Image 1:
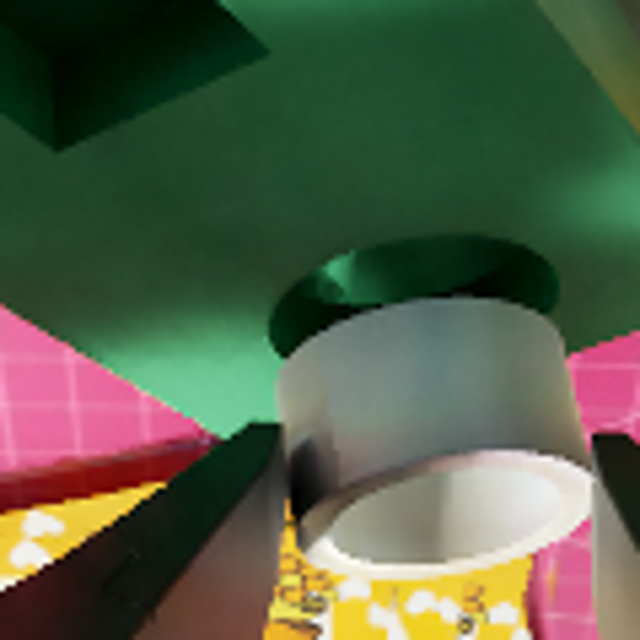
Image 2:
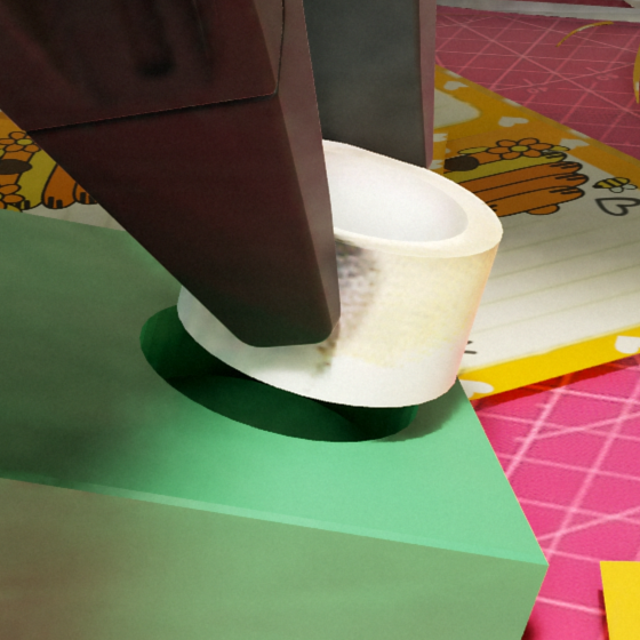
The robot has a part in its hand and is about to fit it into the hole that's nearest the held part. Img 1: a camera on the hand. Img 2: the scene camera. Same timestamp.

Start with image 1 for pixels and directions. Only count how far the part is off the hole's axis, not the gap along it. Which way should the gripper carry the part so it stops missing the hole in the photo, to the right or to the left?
It should carry it to the right.
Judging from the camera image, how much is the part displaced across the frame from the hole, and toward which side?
0.7 mm toward the left
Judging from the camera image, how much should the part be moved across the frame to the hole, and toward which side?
0.7 mm toward the right
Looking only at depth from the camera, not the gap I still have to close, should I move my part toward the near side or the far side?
Toward the near side.
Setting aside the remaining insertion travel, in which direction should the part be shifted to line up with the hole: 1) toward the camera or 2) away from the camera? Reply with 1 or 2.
1
